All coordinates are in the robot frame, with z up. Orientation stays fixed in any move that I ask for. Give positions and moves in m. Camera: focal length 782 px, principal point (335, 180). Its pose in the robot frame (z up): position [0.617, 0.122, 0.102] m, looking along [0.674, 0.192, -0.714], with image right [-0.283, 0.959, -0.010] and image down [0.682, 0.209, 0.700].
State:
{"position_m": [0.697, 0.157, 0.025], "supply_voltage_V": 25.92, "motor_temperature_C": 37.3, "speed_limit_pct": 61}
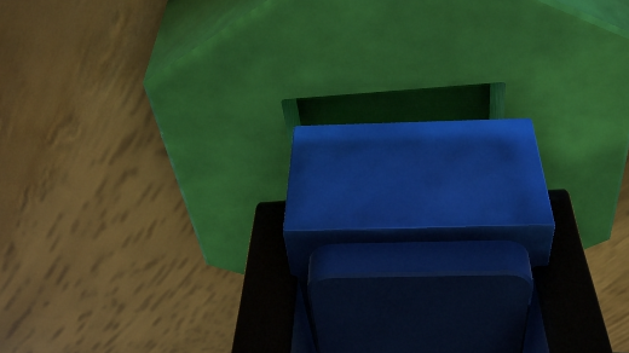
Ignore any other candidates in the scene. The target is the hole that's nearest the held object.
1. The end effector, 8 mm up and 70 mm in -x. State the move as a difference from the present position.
[-0.070, 0.000, 0.008]
